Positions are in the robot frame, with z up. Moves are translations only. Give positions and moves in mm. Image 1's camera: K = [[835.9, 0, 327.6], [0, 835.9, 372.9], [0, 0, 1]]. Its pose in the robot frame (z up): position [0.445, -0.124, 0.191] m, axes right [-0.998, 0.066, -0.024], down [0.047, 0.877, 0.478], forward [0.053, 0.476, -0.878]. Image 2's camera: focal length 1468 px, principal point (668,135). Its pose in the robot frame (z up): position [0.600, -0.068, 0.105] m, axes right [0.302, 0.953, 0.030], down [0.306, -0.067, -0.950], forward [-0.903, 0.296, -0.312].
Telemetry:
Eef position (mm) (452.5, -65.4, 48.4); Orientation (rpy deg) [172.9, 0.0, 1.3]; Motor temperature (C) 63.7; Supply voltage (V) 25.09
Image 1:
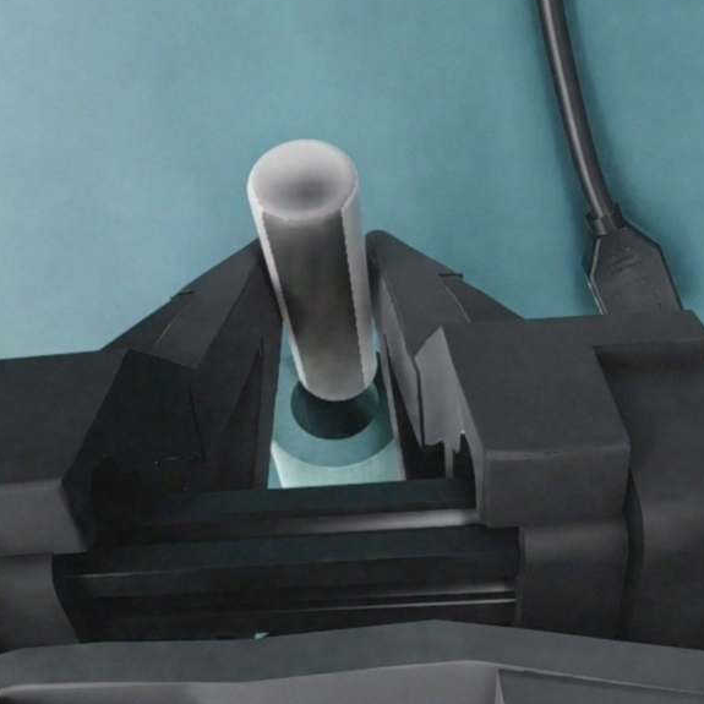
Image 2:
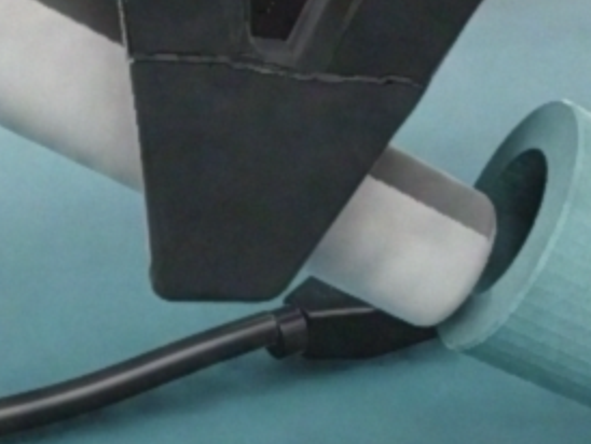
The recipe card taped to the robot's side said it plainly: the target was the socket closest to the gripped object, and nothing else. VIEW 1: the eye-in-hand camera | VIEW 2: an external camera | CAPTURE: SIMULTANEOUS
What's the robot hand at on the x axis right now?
452.5 mm

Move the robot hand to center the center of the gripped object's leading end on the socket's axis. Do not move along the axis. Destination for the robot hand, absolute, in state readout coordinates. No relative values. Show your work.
Now at (452.5, -65.4, 48.4)
Move by (0.9, 3.5, 5.8)
x: 452.5 + 0.9 = 453.4
y: -65.4 + 3.5 = -61.9
z: 48.4 + 5.8 = 54.2
Answer: (453.4, -61.9, 54.2)

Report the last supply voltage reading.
25.09 V
